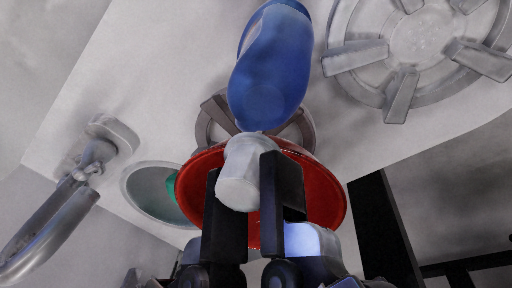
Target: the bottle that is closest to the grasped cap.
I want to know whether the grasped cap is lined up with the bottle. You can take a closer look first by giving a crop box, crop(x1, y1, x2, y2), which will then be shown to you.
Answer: crop(170, 20, 350, 200)
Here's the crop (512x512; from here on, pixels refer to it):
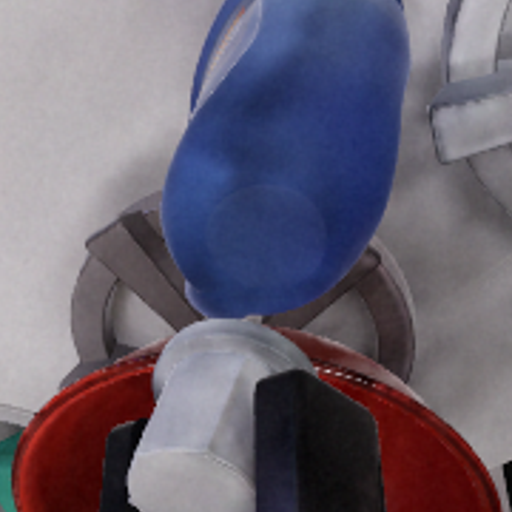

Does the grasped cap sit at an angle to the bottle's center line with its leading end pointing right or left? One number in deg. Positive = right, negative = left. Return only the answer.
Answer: 8

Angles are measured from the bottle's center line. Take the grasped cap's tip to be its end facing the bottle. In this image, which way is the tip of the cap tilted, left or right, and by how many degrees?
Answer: Right, 8 degrees

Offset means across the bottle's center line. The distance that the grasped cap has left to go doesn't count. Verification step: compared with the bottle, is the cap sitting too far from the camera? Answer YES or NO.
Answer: YES

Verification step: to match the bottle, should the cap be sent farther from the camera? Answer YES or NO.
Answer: NO
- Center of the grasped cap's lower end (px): [240, 385]
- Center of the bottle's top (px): [264, 242]
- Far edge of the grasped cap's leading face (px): [229, 441]
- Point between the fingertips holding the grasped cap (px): [237, 416]
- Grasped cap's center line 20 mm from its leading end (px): [202, 480]
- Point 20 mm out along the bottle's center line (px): [252, 307]
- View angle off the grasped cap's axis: 43°
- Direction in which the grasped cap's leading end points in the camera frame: [0.25, -0.60, 0.76]
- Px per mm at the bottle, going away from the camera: 4.6
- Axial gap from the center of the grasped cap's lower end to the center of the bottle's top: 3.35 cm
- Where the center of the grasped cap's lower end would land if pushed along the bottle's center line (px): [262, 265]
